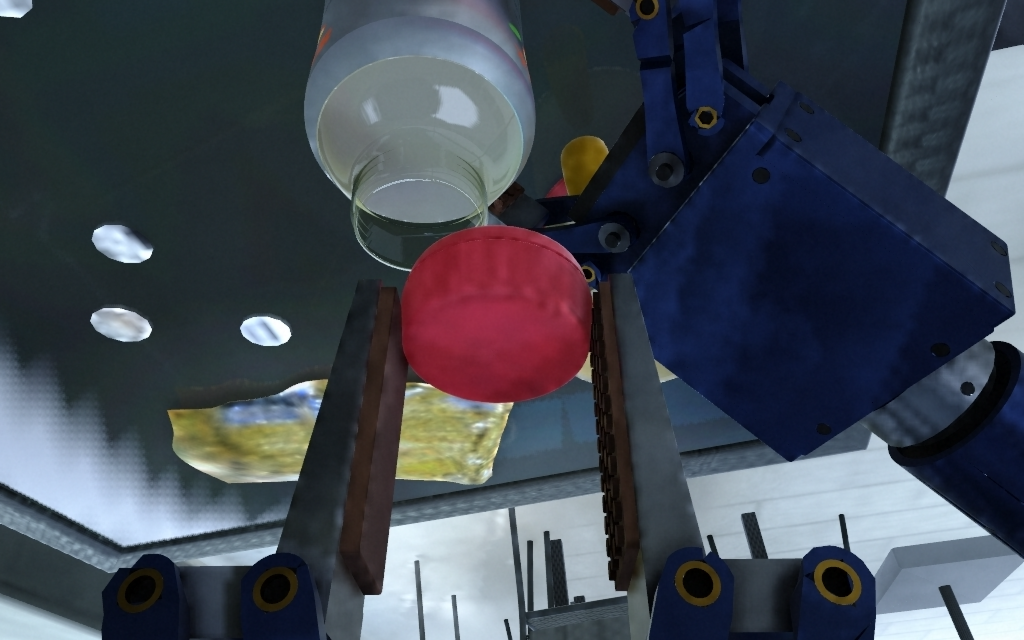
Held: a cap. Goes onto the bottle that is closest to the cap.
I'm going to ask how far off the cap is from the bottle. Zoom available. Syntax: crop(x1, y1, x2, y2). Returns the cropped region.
crop(220, 70, 680, 530)
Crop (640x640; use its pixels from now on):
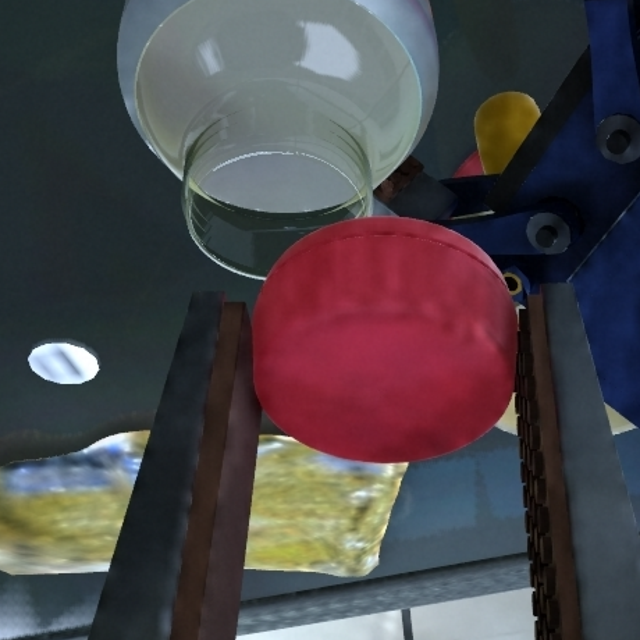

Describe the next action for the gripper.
Tilt the cap's rear end 4° right and 2° away from the camera, pivoting on its leading end. Shift the cap 16.8 mm left. Then push it straight on.
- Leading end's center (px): (386, 302)
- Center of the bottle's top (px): (277, 219)
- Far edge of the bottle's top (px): (282, 281)
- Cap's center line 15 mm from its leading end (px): (384, 378)
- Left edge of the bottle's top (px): (185, 221)
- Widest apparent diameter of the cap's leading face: 245 px
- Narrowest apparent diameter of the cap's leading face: 168 px
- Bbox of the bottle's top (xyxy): [184, 149, 367, 281]
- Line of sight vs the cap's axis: 47°
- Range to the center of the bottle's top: 16.4 cm
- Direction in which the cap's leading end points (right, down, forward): [0.00, -0.76, 0.65]
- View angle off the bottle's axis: 44°
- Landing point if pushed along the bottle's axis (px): (380, 218)
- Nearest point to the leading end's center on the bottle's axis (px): (275, 305)
